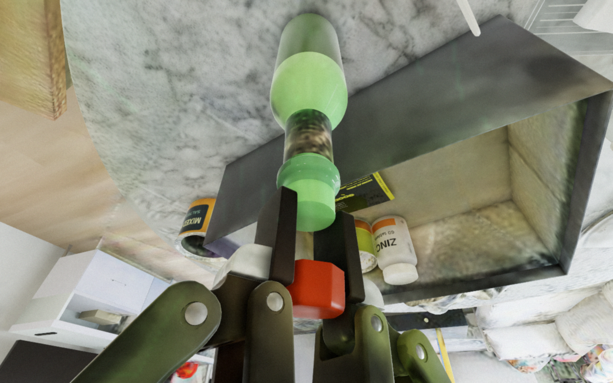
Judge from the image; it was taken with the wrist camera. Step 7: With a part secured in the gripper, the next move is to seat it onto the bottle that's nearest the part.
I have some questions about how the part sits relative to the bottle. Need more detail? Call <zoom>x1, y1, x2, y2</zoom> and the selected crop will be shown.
<zoom>200, 130, 400, 330</zoom>
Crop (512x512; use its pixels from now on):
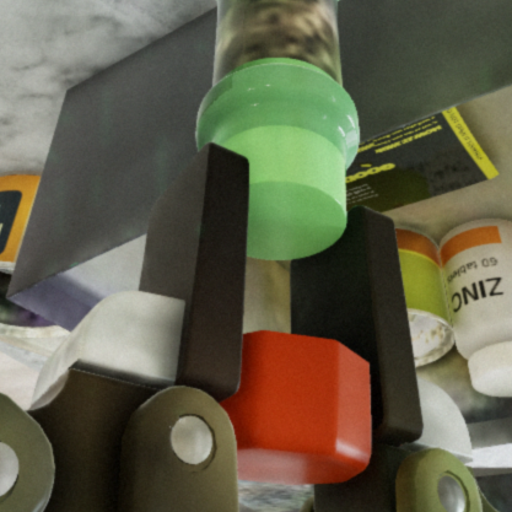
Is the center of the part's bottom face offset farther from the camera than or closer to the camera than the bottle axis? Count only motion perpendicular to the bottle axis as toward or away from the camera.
farther
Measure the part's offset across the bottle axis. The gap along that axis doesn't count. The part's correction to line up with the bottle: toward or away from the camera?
Toward
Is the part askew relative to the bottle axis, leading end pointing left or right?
right
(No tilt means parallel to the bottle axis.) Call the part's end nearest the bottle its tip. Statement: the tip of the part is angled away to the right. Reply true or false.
true
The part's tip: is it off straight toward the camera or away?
Toward, by 5°.
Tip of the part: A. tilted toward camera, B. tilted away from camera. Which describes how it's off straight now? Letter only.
A
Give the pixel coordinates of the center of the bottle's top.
[277, 224]
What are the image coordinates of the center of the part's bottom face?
[281, 363]
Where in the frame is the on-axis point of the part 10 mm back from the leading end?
[277, 439]
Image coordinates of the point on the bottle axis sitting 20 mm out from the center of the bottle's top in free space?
[277, 344]
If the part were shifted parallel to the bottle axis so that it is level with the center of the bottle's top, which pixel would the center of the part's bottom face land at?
[281, 234]
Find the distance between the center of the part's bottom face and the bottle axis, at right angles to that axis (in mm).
3 mm
